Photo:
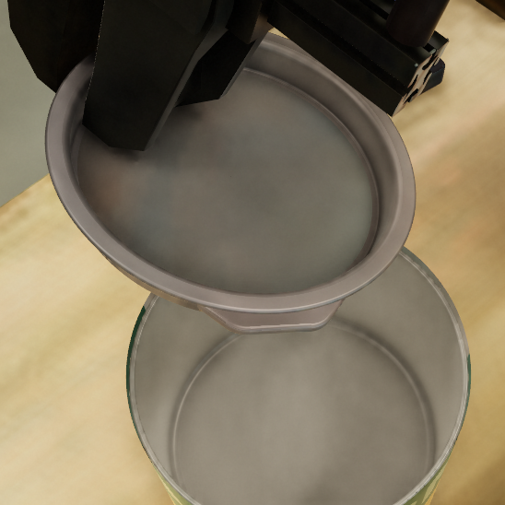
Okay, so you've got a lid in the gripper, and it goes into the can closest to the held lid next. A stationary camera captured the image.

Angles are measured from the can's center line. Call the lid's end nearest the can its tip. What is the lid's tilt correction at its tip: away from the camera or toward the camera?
The tip needs 7.1° away from the camera.

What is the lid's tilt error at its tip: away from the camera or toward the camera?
The tip is off by 7.1° toward the camera.

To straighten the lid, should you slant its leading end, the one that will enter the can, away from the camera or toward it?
away

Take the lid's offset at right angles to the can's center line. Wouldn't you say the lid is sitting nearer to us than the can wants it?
No

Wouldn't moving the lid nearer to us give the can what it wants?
Yes

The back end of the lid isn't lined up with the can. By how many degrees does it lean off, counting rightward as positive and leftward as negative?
+18.5°

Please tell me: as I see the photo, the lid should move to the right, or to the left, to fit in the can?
To the right
